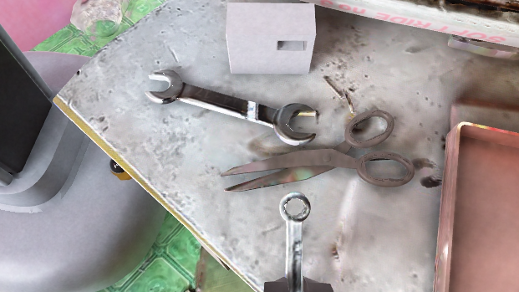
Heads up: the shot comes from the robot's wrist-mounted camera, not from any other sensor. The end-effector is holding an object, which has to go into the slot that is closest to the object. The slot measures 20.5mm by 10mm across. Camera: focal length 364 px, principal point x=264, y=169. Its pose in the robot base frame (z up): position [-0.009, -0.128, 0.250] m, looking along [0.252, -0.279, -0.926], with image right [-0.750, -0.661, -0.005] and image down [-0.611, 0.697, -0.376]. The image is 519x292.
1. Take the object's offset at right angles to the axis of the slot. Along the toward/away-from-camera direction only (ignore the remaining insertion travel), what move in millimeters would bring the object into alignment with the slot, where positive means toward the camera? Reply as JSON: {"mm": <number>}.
{"mm": -13.4}
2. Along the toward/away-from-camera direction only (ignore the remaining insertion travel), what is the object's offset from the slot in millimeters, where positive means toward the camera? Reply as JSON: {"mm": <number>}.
{"mm": 13.4}
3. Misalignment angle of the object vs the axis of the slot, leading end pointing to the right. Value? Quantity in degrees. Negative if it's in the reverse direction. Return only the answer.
1
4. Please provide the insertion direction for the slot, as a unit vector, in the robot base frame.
[0.65, -0.76, 0.00]
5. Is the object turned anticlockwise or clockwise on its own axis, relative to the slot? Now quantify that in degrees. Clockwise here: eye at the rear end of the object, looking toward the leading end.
1° anticlockwise
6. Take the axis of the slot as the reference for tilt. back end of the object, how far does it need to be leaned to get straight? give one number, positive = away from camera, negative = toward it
-26°
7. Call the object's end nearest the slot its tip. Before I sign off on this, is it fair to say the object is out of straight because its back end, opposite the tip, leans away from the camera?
Yes
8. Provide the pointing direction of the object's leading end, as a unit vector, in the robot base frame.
[0.59, -0.67, 0.45]
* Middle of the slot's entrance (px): x=291, y=45
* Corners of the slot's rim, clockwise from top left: x=277, y=40, x=306, y=41, x=304, y=50, x=277, y=50
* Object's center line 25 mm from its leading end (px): x=295, y=233
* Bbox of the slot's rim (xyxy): [277, 40, 306, 50]
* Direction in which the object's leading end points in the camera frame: [-0.01, -1.00, -0.08]
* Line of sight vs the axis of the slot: 49°
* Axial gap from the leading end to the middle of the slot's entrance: 118.1 mm
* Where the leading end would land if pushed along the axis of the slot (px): x=291, y=32
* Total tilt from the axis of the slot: 26°
